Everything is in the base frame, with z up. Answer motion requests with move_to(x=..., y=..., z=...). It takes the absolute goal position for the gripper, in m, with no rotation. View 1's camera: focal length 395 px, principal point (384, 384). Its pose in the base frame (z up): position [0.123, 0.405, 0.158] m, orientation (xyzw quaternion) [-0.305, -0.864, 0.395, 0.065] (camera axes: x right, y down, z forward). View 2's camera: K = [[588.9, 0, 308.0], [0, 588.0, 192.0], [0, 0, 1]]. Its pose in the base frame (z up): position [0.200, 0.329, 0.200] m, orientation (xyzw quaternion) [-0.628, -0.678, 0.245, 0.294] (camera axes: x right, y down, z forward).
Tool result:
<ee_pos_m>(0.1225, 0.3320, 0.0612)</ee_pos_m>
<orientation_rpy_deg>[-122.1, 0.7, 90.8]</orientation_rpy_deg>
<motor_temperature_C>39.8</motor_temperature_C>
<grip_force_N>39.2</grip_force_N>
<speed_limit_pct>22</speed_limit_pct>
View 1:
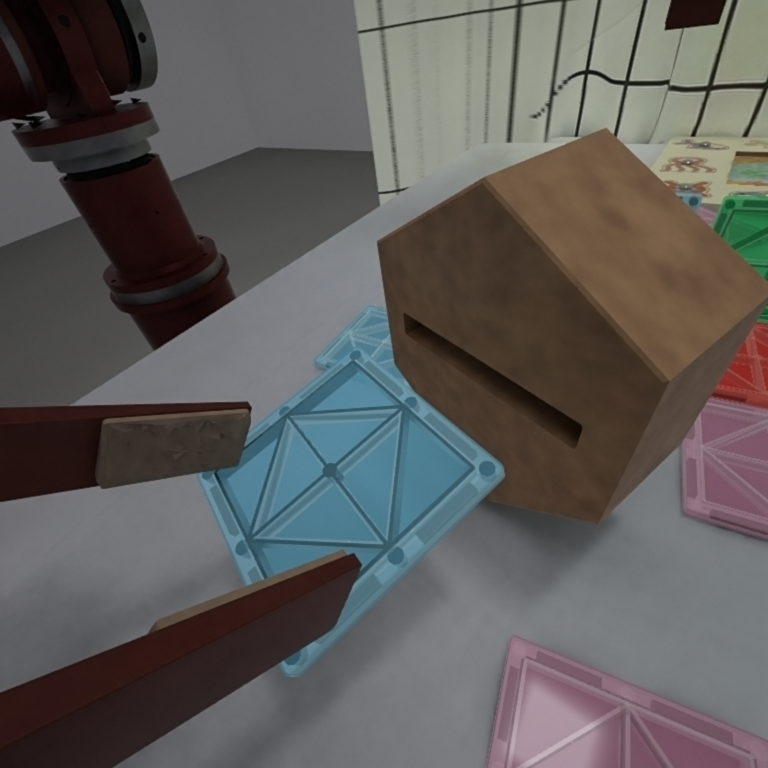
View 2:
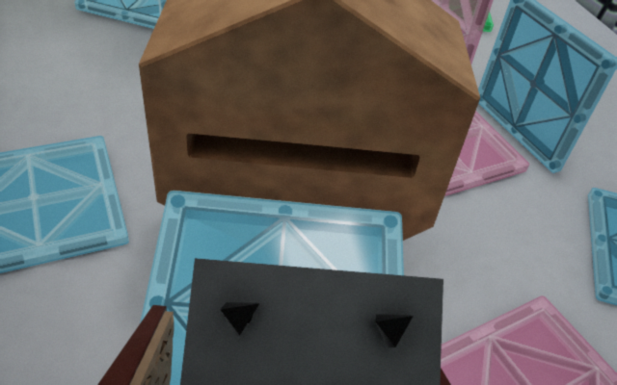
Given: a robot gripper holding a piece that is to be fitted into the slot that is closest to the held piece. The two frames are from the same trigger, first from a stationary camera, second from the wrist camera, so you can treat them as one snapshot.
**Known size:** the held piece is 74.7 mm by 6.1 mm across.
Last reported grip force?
39.2 N

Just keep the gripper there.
move_to(x=0.1225, y=0.3320, z=0.0612)
